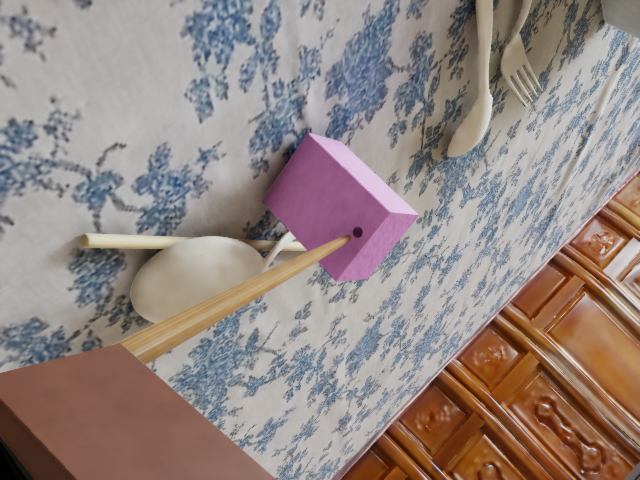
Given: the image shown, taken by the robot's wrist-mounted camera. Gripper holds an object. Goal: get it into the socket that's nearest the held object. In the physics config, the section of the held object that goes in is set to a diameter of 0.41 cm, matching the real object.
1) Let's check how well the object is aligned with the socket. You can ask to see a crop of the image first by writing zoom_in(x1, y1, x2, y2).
zoom_in(300, 180, 400, 280)
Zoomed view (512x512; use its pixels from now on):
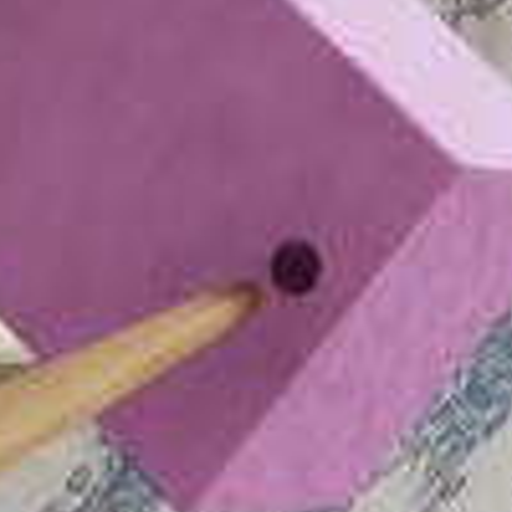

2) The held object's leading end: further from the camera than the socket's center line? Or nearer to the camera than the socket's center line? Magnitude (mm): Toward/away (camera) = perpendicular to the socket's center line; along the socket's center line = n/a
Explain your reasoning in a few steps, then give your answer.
Leading end at [250, 293], socket at [295, 268]
Gap along the axis ≈ 1.5 mm
Pushed straight in, it lands at [258, 294]
Its miss has a component of 36.3 px further from the camera
Scale that way ≈ 9.76 px/mm
Offset = 36.3 / 9.76 = 3.7 mm
So: Further, 3.7 mm

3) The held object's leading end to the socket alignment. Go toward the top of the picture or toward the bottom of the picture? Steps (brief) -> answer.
Leading end at [250, 293], socket at [295, 268]
Gap along the axis ≈ 1.5 mm
Pushed straight in, it lands at [258, 294]
Its miss has a component of 26.8 px toward the bottom of the picture
Scale that way ≈ 11.21 px/mm
Offset = 26.8 / 11.21 = 2.4 mm
So: Up

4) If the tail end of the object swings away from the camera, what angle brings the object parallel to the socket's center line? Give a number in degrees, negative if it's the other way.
+14

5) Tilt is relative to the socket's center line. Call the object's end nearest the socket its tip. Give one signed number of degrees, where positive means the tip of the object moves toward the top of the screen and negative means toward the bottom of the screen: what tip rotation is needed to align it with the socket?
-9

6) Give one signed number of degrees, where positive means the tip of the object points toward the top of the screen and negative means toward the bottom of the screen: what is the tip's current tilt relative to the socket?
9
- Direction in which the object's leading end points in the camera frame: [0.32, -0.15, 0.94]
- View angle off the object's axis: 18°
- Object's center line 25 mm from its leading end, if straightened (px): [97, 290]
